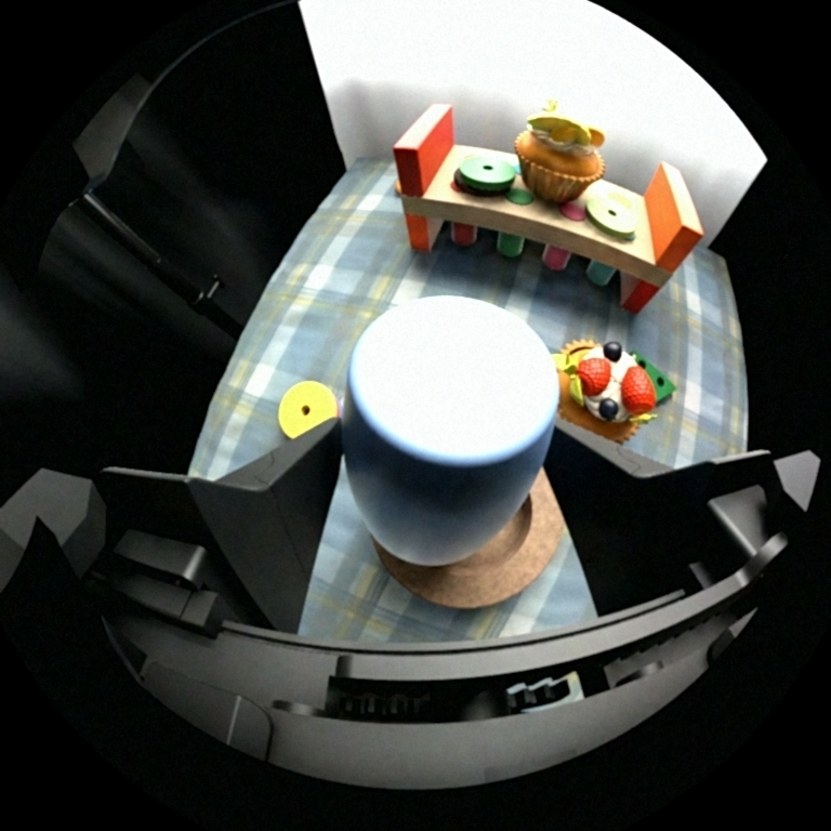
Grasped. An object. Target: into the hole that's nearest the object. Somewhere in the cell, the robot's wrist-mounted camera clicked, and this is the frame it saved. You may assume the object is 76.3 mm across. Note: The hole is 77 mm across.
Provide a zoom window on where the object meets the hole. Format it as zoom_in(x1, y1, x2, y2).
zoom_in(180, 200, 640, 660)
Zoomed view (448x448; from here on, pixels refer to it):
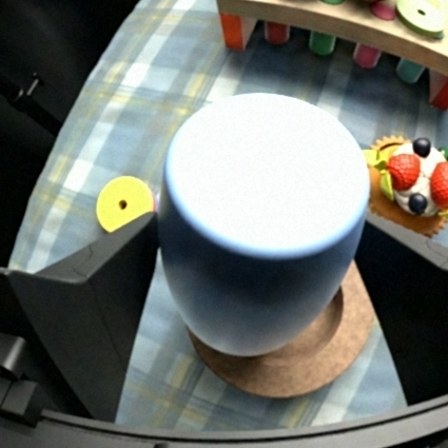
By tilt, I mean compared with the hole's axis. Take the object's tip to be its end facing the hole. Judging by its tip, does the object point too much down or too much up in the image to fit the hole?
down
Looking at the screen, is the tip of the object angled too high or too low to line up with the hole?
Too low
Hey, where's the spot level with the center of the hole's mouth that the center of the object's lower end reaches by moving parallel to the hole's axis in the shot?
(248, 285)
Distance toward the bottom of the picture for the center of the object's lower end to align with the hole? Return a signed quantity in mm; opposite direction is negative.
11.9
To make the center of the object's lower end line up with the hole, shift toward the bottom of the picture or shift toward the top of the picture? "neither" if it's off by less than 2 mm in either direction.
Down
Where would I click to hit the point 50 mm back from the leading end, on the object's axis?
(253, 248)
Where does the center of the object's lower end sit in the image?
(246, 285)
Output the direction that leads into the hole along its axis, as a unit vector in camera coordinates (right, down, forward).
[0.11, 0.24, 0.97]
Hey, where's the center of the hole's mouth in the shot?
(281, 304)
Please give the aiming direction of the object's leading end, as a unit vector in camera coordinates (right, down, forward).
[-0.01, 0.51, 0.86]
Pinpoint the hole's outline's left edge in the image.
(217, 305)
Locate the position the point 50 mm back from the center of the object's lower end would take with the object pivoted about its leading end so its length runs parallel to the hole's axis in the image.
(239, 286)
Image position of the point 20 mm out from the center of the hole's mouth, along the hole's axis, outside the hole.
(283, 307)
